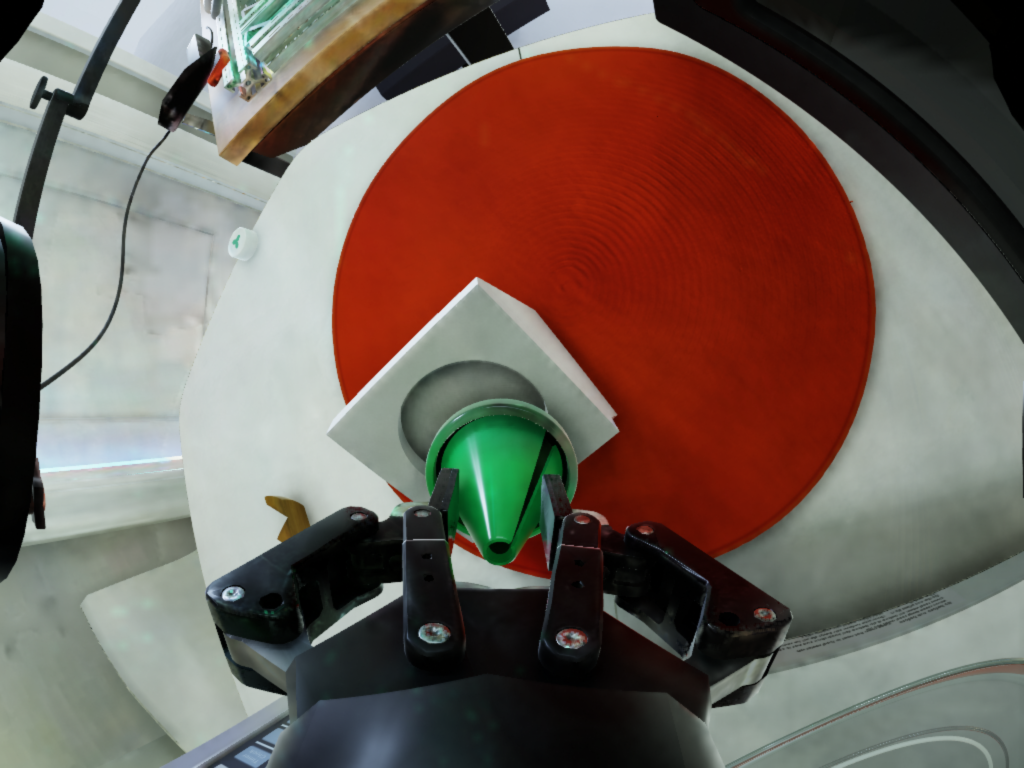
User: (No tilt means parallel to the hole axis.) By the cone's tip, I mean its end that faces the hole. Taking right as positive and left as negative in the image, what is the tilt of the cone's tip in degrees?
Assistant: 4°

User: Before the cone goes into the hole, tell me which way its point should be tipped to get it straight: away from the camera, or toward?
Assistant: Toward

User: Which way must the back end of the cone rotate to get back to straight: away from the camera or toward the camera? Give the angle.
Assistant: Away from the camera, 12°

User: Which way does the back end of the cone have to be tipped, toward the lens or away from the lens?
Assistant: Away from the lens

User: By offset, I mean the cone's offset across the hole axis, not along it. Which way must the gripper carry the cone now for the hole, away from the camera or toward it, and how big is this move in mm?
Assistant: Toward the camera, 17.6 mm.

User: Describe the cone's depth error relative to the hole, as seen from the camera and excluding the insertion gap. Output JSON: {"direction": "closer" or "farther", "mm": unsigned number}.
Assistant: {"direction": "farther", "mm": 17.6}

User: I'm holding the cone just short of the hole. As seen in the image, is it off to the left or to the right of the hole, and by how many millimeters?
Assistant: To the right, 11.3 mm

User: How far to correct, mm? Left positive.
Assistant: 11.3 mm

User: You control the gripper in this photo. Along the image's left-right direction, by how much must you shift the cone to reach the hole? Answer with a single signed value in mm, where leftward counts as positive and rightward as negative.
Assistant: +11.3 mm
